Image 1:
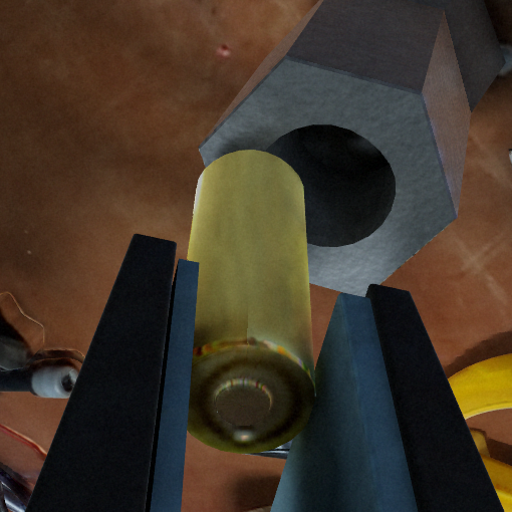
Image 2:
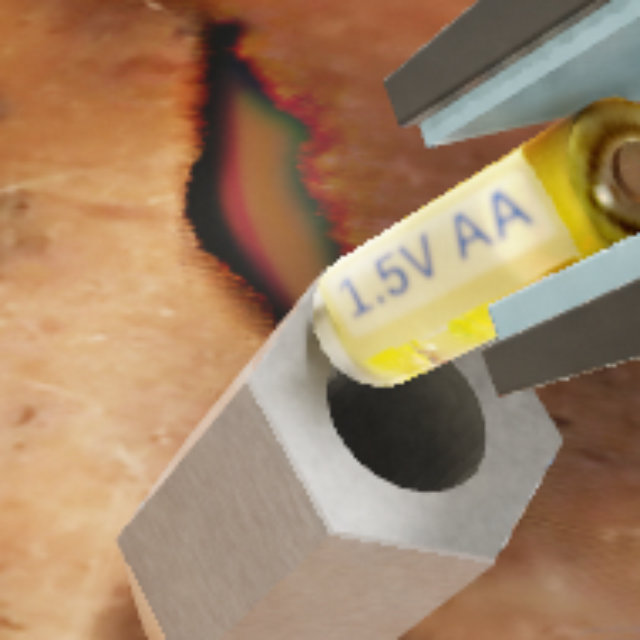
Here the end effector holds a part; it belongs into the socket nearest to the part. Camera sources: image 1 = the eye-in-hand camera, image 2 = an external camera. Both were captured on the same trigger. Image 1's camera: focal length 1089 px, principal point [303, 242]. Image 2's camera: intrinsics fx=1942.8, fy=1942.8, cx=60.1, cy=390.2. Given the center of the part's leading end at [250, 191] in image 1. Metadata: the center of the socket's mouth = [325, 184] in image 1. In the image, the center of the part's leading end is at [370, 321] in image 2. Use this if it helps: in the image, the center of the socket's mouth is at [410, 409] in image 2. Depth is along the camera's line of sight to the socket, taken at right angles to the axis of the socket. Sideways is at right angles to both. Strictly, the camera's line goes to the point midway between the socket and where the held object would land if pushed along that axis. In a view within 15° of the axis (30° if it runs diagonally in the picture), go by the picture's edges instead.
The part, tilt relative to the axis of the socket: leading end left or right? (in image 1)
Left
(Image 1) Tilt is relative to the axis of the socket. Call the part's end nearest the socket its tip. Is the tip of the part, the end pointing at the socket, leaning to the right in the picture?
No
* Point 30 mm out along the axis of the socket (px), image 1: [281, 288]
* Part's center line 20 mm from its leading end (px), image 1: [247, 269]
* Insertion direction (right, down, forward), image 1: [0.18, -0.43, 0.88]
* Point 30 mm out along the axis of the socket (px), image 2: [553, 267]
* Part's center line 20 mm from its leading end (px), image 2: [476, 262]
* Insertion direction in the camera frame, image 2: [-0.29, 0.44, 0.85]
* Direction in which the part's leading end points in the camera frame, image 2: [-0.36, 0.25, 0.90]
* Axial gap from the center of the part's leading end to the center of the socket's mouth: 4.4 mm
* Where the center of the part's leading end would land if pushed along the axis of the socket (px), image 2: [353, 340]
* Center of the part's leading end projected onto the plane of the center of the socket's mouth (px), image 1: [257, 178]
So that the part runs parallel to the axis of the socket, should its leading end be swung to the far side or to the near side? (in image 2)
Near side
